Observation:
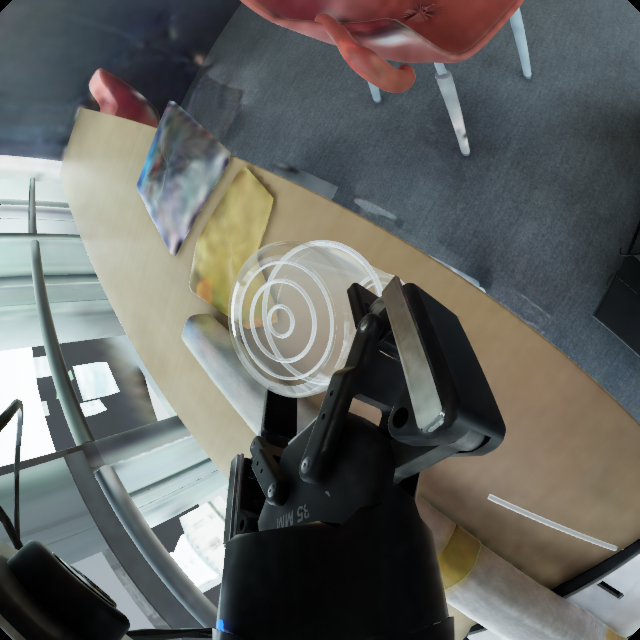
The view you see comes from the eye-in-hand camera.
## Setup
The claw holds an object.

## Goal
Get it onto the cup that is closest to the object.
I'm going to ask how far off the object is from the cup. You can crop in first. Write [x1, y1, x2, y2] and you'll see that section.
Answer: [200, 180, 430, 410]
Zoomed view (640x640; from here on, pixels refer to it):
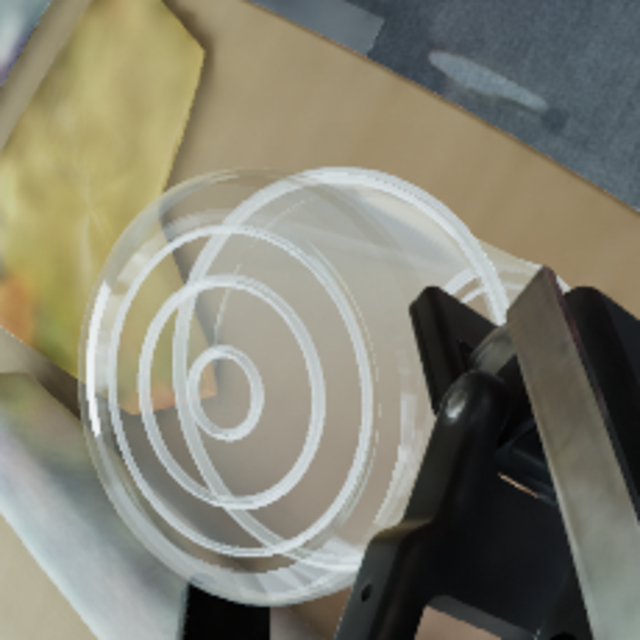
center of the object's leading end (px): (247, 389)
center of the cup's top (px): (321, 371)
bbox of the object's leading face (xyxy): [98, 168, 447, 600]
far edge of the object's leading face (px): (101, 406)
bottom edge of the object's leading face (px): (278, 600)
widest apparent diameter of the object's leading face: 434 px
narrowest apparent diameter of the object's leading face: 346 px
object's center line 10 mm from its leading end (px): (218, 394)
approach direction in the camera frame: [0.53, -0.08, 0.84]
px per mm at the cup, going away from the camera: 3.7
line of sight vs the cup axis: 33°
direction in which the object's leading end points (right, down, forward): [0.53, -0.11, 0.84]
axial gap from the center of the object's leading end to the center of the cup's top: 14 mm
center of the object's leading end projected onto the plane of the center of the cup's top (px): (282, 384)
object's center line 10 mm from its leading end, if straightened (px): (218, 392)
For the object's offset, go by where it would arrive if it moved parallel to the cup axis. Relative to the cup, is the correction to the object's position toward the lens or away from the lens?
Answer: Toward the lens
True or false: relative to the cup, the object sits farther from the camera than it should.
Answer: True
